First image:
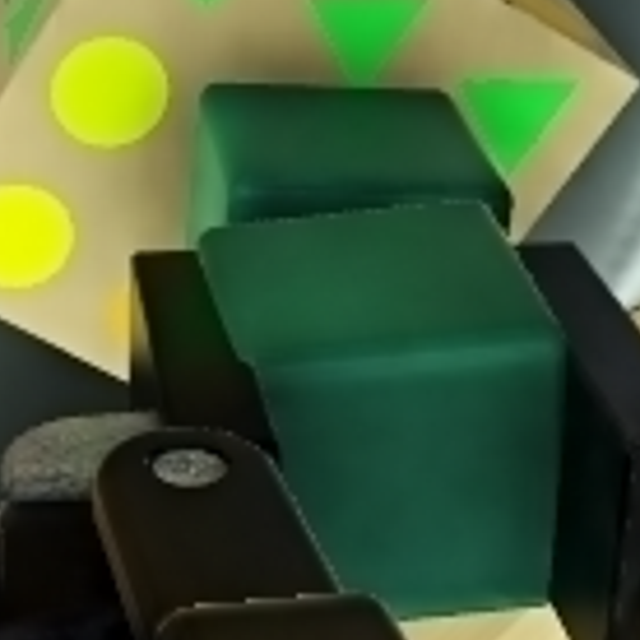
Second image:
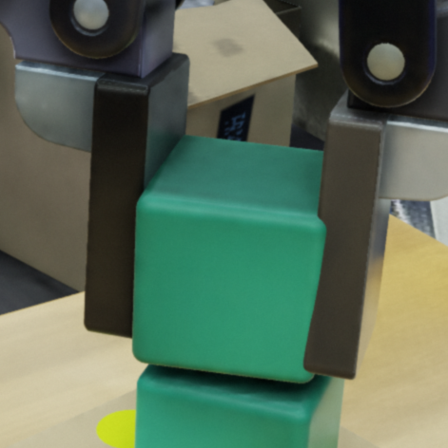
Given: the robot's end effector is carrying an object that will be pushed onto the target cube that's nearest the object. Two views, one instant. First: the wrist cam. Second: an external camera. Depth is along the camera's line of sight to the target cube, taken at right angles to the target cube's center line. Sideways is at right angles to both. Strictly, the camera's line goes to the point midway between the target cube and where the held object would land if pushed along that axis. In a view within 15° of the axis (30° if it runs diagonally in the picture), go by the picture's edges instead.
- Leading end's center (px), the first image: (344, 335)
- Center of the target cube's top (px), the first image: (359, 316)
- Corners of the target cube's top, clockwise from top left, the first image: (234, 184), (519, 194), (477, 439), (208, 432)
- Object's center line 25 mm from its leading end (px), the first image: (403, 491)
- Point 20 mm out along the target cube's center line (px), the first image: (407, 435)
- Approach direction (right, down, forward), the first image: [-0.04, -0.41, 0.91]
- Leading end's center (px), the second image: (235, 333)
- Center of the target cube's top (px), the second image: (247, 351)
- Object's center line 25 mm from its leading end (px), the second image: (245, 176)
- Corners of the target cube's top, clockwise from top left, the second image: (194, 297), (351, 329), (307, 414), (134, 376)
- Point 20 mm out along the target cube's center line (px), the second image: (256, 229)
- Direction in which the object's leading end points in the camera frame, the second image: [-0.09, 0.90, 0.43]
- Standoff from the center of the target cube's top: 0.003 m
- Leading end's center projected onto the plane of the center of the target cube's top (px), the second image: (234, 350)
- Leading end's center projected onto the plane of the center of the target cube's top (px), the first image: (338, 319)
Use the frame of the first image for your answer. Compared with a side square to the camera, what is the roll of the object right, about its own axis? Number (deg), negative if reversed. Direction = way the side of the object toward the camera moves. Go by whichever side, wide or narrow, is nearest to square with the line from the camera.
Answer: 16
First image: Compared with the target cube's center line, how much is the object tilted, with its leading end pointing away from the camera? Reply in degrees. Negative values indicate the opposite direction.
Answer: 0
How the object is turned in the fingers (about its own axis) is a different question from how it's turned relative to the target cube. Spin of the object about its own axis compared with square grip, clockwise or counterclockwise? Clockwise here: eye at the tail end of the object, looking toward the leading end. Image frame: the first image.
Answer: Counterclockwise
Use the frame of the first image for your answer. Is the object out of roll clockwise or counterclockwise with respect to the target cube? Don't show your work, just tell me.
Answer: Counterclockwise
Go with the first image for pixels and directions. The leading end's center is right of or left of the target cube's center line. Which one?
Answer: Left
